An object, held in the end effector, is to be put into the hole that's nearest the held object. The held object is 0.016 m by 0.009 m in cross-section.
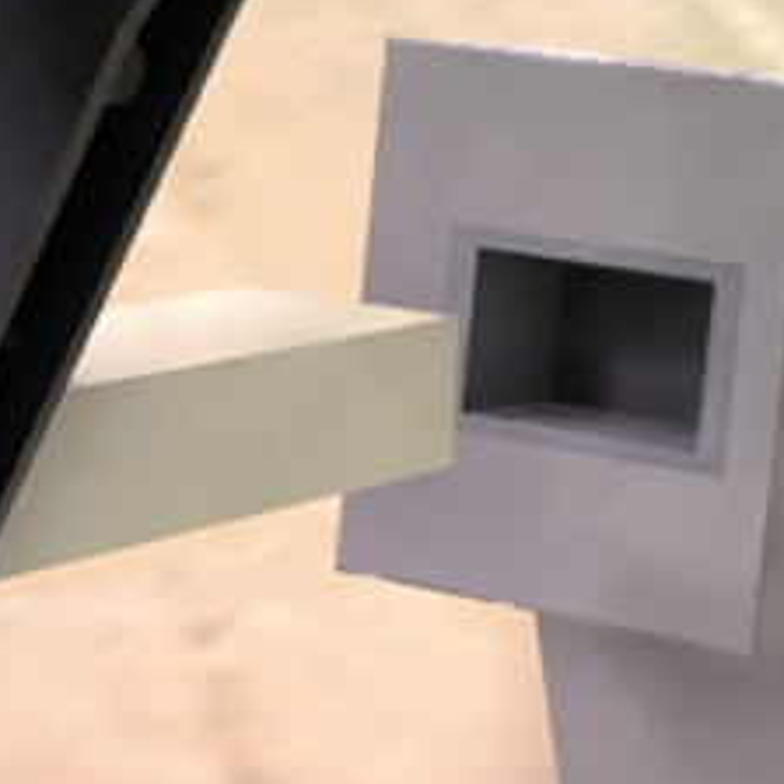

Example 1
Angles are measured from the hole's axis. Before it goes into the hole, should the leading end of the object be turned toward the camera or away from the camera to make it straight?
away
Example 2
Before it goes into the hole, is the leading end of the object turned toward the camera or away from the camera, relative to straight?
toward
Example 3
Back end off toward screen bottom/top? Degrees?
Toward screen bottom, 4°
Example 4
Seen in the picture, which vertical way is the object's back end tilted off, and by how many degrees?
Down, 4°
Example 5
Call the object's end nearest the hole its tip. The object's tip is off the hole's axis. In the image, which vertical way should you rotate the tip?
Down
